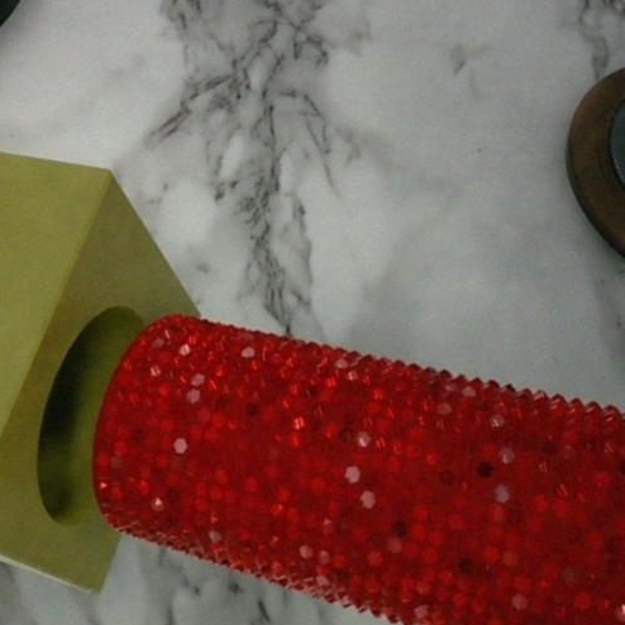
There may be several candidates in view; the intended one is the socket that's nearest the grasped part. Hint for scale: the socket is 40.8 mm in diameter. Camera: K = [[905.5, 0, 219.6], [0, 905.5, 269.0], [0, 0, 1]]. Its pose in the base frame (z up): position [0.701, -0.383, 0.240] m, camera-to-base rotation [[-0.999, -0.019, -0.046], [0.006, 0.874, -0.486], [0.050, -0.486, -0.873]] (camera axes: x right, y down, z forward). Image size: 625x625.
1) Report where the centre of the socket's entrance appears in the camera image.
(100, 414)
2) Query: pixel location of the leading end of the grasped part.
(143, 418)
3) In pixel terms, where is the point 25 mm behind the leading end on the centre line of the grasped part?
(274, 453)
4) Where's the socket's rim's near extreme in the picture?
(46, 400)
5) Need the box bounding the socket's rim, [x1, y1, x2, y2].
[37, 305, 150, 525]
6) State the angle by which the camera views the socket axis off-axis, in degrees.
64
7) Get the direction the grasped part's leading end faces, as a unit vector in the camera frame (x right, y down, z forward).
[-0.91, -0.18, 0.37]
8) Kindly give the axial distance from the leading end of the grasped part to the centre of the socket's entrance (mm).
9.3
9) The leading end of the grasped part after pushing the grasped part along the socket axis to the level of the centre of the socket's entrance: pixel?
(98, 406)
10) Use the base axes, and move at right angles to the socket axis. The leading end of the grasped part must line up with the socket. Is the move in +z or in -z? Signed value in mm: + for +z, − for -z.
-2.0
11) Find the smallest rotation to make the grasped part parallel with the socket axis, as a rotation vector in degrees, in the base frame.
[0, -1, 0]
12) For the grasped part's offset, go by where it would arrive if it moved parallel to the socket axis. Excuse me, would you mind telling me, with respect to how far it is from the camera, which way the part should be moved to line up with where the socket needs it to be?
Farther from the camera
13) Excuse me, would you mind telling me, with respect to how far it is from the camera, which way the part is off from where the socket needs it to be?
Too near the camera
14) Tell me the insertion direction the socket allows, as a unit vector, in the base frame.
[0.90, -0.33, -0.27]
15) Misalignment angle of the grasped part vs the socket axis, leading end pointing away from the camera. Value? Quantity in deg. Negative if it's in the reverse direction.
1
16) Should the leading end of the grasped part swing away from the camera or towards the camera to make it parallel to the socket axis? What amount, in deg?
1° towards
